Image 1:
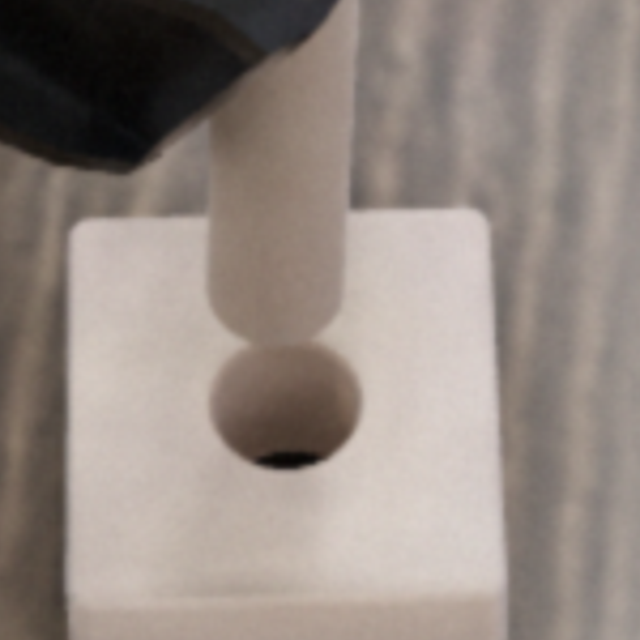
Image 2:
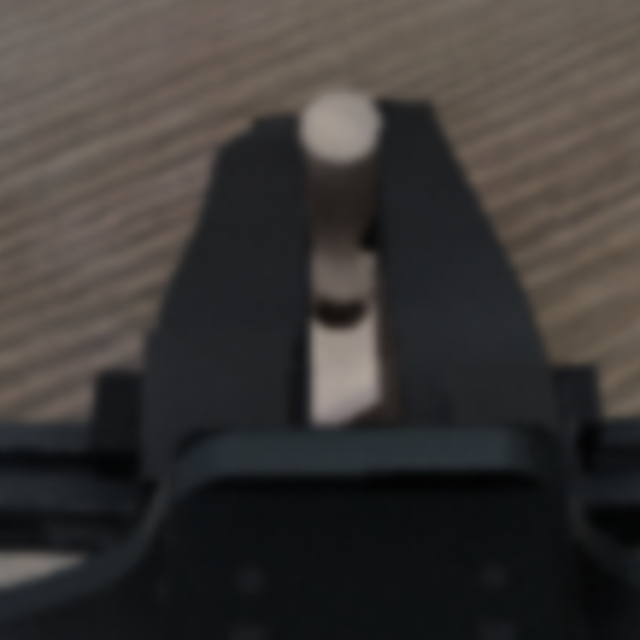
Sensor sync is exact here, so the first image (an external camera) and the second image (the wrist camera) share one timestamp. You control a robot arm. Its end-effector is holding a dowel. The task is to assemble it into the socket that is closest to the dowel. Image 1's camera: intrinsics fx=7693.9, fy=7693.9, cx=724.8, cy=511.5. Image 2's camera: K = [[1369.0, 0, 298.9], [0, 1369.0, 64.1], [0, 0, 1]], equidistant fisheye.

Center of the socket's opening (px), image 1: [285, 400]
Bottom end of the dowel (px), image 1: [274, 288]
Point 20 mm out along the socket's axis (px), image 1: [279, 241]
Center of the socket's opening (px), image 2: [339, 298]
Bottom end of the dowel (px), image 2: [342, 273]
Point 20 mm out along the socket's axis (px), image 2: [338, 260]
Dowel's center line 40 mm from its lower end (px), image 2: [339, 157]
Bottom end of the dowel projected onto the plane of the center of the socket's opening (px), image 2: [342, 299]
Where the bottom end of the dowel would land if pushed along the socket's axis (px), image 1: [279, 403]
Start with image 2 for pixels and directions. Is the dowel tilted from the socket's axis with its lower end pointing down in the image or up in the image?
Down
